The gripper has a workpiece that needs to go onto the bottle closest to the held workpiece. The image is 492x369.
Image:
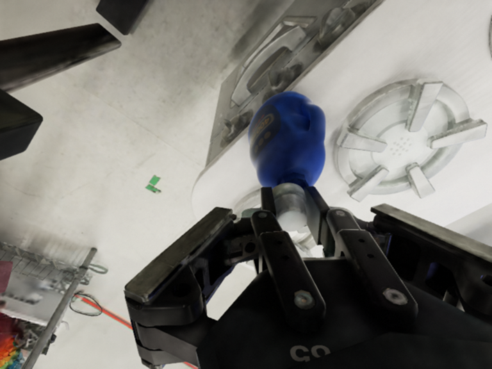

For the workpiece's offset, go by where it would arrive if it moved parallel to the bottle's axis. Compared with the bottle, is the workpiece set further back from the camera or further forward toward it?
Further back
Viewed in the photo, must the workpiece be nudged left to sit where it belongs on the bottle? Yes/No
No
